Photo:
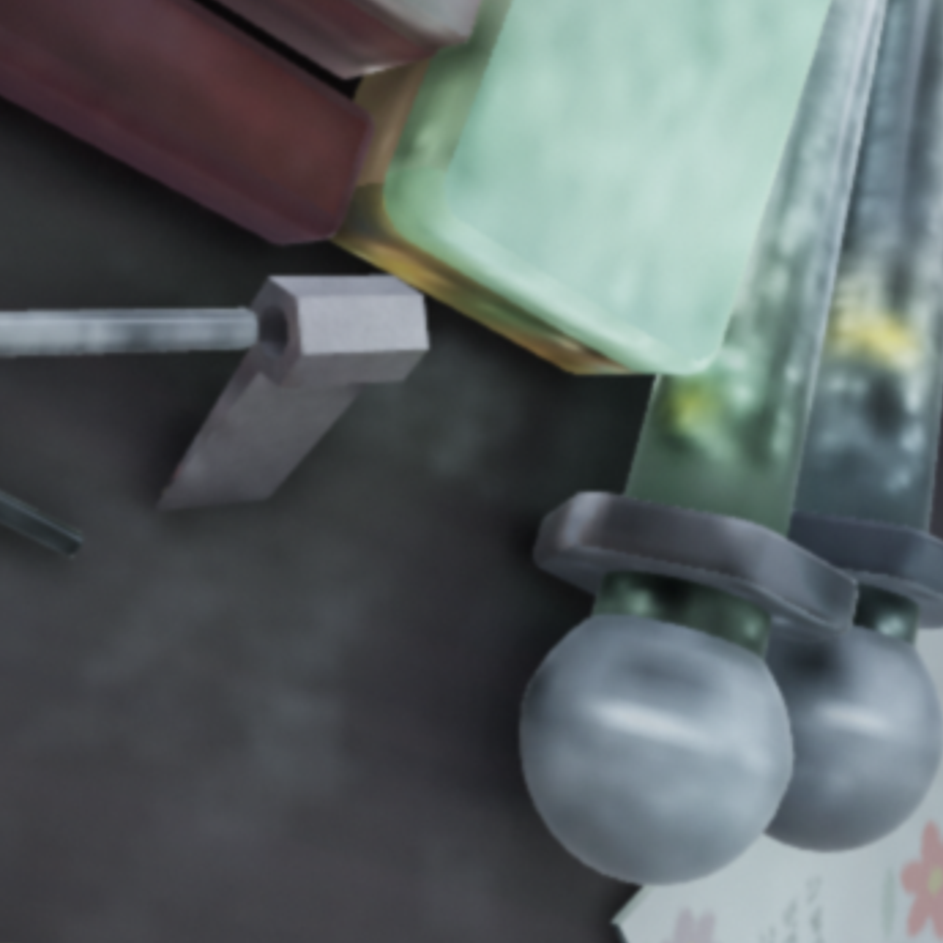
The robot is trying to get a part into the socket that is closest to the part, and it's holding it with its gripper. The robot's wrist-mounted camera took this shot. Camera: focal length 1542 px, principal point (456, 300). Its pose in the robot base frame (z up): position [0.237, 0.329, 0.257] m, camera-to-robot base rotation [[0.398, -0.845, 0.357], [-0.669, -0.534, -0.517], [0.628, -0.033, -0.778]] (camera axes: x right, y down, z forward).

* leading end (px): (249, 328)

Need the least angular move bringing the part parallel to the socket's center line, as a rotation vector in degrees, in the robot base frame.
[0, 0, 0]
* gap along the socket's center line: 2.6 mm
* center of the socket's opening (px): (273, 332)
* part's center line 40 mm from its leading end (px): (15, 333)

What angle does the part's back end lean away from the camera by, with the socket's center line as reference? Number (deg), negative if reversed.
0
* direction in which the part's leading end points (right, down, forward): [0.77, -0.01, 0.64]
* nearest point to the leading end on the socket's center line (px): (259, 332)

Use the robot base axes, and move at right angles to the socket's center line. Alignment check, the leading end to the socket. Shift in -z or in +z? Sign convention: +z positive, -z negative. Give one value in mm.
3.1
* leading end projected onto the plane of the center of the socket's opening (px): (263, 327)

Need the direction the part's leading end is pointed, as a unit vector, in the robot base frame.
[0.54, -0.84, -0.01]

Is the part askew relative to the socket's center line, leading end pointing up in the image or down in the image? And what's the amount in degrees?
0°

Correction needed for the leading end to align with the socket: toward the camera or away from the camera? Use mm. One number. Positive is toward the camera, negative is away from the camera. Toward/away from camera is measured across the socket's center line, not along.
3.1

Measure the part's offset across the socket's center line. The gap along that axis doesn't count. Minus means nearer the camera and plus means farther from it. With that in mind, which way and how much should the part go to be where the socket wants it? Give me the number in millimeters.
-3.1 mm
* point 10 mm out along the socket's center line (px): (219, 333)
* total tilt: 1°
